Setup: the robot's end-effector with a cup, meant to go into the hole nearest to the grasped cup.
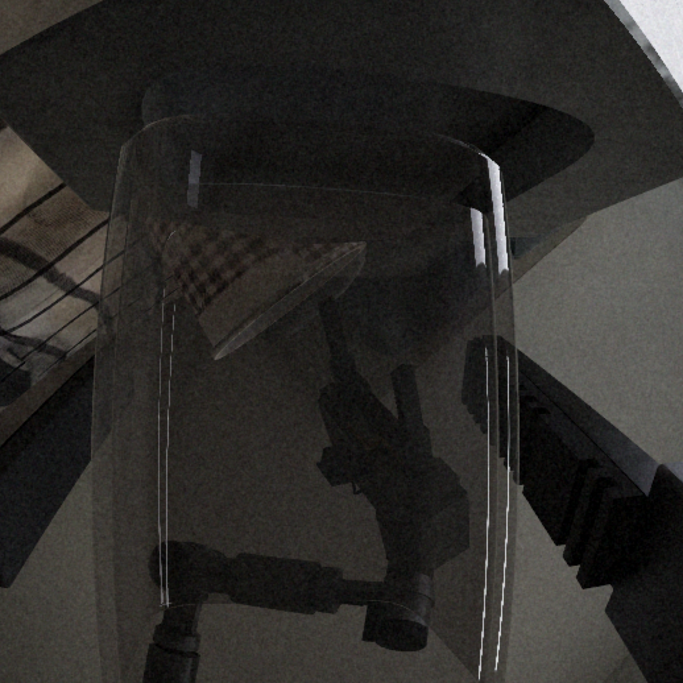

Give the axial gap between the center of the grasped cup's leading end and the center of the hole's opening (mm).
1.9
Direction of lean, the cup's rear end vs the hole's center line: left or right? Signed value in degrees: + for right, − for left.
1
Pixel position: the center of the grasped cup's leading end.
(300, 192)
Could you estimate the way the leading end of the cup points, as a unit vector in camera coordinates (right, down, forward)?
[0.01, -1.00, 0.08]
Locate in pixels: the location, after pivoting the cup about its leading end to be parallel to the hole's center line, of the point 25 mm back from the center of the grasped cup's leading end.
(296, 332)
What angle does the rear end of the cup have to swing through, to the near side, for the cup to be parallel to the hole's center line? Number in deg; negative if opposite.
-4
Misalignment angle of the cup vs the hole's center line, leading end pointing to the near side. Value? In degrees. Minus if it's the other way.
-4
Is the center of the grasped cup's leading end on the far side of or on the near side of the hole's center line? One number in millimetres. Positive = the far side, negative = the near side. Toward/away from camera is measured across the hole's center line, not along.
7.0
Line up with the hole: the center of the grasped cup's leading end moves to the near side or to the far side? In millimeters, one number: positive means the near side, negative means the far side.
7.0
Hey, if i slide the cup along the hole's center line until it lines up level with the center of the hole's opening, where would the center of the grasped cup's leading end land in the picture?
(301, 182)
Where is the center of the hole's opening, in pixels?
(352, 171)
